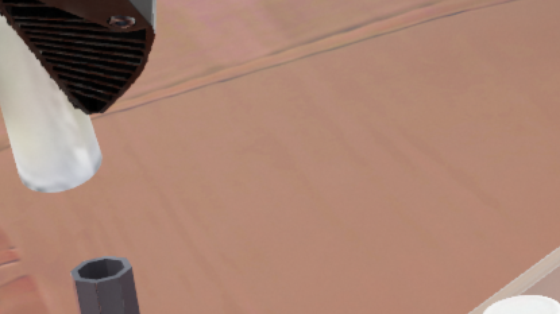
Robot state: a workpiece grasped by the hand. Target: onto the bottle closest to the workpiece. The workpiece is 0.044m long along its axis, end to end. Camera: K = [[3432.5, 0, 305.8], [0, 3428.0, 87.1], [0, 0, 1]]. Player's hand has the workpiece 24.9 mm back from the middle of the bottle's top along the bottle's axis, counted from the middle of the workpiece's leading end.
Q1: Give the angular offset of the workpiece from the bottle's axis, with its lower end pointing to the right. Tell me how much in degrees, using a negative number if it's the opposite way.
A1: 5
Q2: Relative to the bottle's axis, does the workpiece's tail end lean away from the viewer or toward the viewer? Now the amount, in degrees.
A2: toward, 14°
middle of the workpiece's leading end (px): [60, 165]
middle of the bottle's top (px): [101, 269]
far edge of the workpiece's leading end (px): [55, 141]
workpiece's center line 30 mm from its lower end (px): [26, 49]
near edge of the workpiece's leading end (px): [65, 190]
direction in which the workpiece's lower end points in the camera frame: [0.19, 0.79, 0.58]
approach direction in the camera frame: [0.14, 0.92, 0.37]
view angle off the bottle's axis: 66°
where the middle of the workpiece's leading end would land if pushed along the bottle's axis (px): [80, 274]
